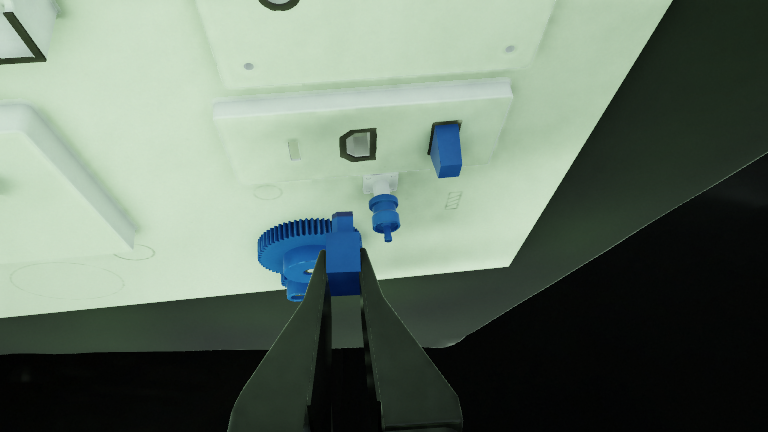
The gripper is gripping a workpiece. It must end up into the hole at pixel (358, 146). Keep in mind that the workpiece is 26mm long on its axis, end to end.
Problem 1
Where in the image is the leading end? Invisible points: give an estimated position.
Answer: (342, 222)
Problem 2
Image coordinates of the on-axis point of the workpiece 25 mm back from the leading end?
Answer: (344, 281)
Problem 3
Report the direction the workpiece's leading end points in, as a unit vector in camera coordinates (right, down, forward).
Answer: [-0.06, -0.85, 0.52]
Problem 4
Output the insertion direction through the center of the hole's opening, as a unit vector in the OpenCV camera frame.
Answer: [-0.12, -0.88, 0.46]
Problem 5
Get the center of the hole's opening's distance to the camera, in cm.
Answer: 23.3 cm
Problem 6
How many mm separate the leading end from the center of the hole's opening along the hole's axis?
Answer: 36.1 mm
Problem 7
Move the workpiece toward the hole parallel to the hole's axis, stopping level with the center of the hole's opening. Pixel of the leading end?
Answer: (335, 147)
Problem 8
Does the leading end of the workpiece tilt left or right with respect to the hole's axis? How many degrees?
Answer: Right, 3 degrees
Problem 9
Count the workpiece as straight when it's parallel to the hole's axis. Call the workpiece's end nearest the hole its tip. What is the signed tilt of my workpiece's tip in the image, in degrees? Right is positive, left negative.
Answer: 3°
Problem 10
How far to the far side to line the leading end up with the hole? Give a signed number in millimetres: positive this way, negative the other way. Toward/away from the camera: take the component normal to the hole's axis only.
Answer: +0.7
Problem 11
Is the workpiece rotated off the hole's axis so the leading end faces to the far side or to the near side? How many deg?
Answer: Far side, 4 degrees
